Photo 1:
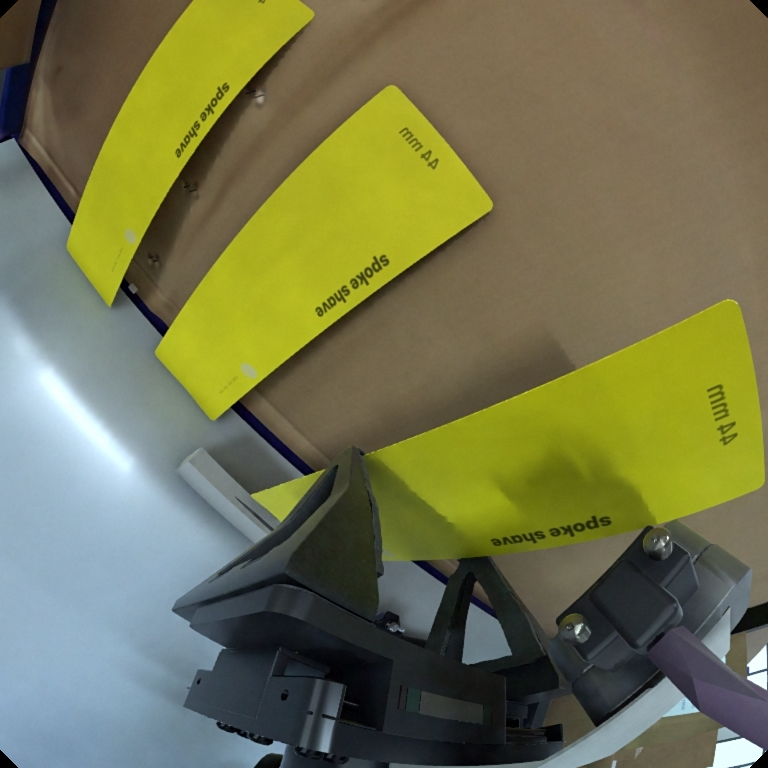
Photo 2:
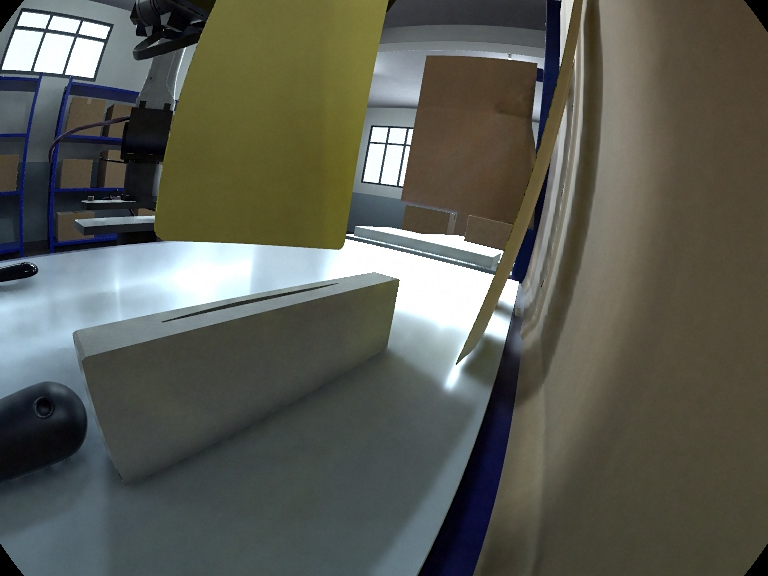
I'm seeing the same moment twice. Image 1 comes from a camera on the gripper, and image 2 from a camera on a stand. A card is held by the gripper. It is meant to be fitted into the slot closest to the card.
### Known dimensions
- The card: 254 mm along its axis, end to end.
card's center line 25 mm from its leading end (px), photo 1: [307, 528]
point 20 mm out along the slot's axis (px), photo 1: [287, 530]
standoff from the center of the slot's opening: 17.8 mm
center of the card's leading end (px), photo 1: [290, 530]
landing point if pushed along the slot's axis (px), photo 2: [265, 301]
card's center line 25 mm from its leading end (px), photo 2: [282, 163]
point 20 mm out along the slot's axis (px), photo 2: [273, 236]
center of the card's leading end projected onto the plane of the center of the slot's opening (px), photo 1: [278, 530]
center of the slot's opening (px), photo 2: [267, 297]
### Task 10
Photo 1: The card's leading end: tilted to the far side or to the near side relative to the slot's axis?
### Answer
far side
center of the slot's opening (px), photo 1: [273, 530]
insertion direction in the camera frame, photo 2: [-0.17, 0.95, 0.25]
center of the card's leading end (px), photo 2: [270, 245]
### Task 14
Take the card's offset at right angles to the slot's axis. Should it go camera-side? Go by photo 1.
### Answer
Yes.
